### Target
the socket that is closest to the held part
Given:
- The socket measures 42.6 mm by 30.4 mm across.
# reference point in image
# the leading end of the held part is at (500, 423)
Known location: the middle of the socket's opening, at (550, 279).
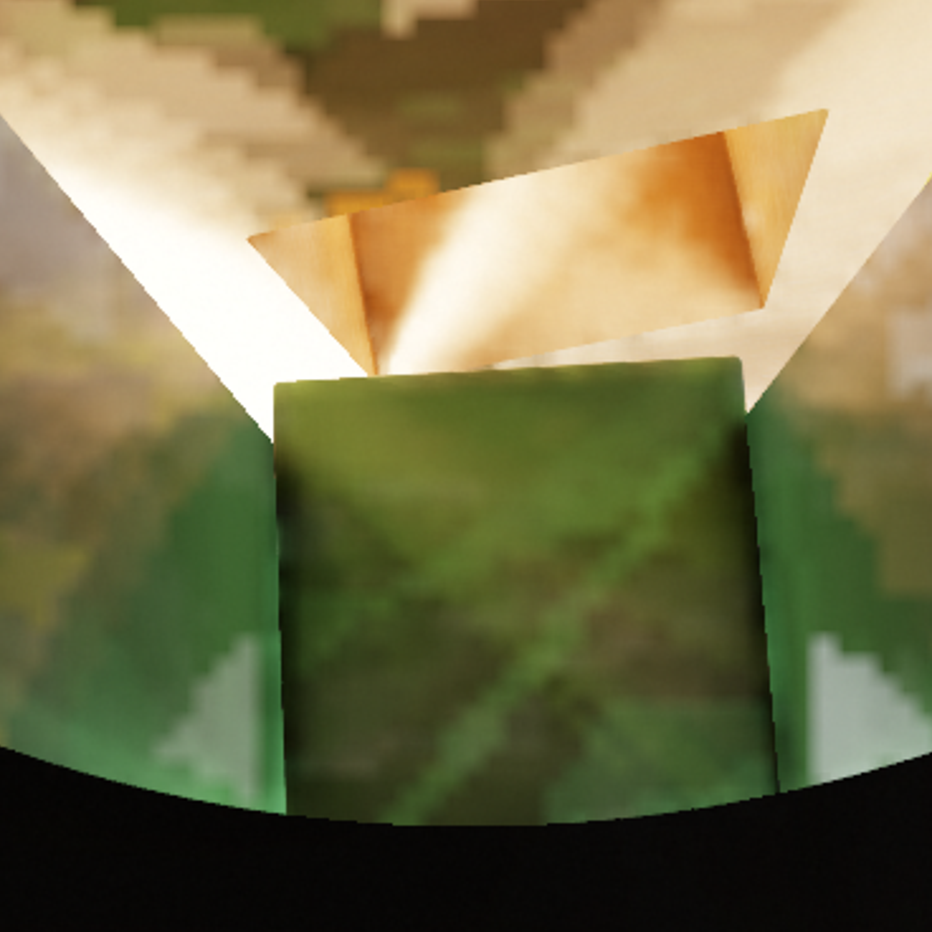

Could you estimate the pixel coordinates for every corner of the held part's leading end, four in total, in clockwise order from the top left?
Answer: (270, 379), (743, 352), (663, 455), (336, 472)
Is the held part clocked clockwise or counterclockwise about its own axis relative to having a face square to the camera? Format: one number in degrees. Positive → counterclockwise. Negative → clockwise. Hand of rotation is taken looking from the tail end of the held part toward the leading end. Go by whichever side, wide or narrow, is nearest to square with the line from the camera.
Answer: -1
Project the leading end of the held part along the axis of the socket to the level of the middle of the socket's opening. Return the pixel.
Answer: (478, 308)
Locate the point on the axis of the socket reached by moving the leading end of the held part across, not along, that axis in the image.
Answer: (574, 399)
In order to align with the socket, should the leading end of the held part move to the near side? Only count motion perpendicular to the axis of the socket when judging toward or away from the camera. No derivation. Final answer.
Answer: yes
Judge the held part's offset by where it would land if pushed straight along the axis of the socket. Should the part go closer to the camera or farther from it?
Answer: Closer
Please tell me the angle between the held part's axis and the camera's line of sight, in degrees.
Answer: 81
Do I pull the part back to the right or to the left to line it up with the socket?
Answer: right
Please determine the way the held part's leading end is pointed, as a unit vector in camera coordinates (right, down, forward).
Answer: [-0.04, -0.98, 0.17]
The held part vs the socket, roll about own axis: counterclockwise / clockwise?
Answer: clockwise
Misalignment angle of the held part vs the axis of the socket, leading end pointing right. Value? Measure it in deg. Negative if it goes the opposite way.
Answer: 7
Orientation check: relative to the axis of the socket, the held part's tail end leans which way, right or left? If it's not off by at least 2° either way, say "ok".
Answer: left
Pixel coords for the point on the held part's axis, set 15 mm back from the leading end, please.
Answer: (513, 651)
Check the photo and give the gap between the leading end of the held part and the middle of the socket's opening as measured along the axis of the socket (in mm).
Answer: 8
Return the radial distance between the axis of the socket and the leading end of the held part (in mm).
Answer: 6
